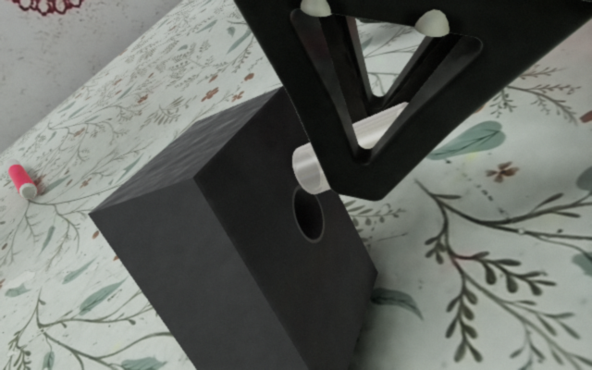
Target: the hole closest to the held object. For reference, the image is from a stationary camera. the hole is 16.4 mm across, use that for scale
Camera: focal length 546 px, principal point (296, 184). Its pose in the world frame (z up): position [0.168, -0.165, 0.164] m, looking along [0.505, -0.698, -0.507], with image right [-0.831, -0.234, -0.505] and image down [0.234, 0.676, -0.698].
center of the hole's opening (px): (309, 213)
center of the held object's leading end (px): (307, 170)
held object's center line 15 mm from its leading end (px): (348, 154)
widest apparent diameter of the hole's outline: 54 px
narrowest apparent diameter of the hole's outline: 26 px
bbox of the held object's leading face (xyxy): [292, 147, 322, 194]
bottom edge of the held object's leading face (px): (316, 194)
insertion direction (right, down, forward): [-0.84, 0.25, 0.48]
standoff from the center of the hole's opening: 3 mm
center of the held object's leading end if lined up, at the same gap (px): (317, 210)
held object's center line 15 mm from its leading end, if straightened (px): (351, 156)
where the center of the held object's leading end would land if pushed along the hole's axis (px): (299, 173)

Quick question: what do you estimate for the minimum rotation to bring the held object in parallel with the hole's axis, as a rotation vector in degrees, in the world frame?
[0, -6, 2]

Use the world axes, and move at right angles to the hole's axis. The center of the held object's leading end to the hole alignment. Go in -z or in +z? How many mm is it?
-z, 9 mm

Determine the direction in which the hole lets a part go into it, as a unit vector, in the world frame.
[1.00, 0.03, 0.00]

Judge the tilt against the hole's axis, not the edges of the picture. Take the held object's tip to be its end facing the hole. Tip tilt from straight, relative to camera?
5° away from the camera.

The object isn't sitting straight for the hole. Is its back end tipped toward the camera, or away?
Toward

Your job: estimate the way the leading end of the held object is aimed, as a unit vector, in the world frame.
[1.00, 0.00, -0.10]

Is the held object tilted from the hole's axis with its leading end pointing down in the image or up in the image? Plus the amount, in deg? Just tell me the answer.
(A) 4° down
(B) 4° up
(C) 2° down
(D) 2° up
A

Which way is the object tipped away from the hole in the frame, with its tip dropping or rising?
dropping
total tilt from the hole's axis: 6°
